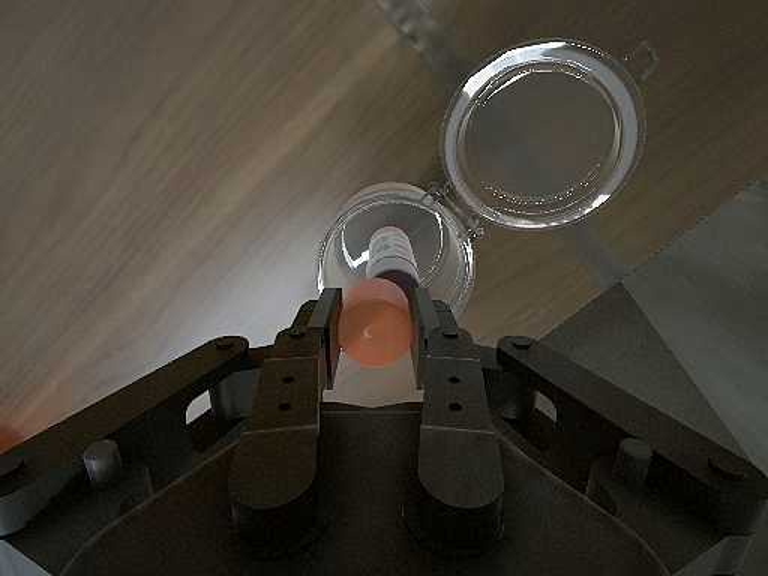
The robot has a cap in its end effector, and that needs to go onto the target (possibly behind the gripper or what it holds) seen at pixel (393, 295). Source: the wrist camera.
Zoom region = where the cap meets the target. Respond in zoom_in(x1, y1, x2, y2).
zoom_in(300, 220, 450, 370)
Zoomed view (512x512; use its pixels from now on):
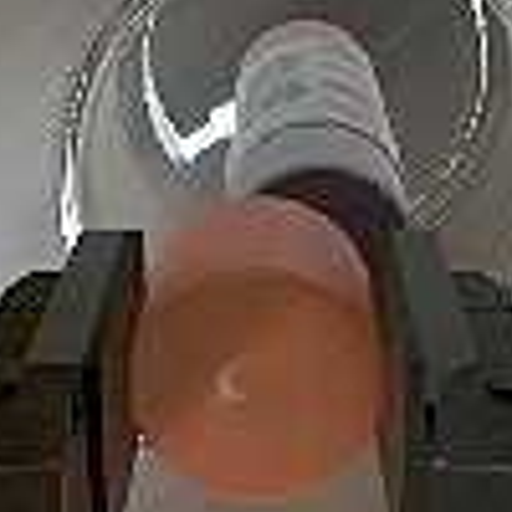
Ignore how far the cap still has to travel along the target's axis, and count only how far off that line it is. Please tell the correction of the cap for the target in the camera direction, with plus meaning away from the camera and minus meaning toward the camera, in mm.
-2 mm
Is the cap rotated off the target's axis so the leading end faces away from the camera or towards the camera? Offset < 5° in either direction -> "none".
none
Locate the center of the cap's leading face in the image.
(259, 304)
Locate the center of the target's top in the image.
(320, 255)
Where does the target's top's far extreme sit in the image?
(322, 346)
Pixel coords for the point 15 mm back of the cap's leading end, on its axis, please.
(257, 354)
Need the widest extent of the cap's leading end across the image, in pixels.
225
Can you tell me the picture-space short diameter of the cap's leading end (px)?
208
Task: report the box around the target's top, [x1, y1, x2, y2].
[223, 161, 418, 344]
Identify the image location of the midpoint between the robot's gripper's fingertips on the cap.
(258, 332)
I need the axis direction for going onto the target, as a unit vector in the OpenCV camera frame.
[-0.01, -0.32, 0.95]
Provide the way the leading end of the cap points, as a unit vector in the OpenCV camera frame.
[-0.01, -0.32, 0.95]
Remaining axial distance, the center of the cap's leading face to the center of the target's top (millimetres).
12 mm
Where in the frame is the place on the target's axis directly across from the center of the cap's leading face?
(323, 288)
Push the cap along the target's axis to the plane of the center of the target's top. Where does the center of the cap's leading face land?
(260, 270)
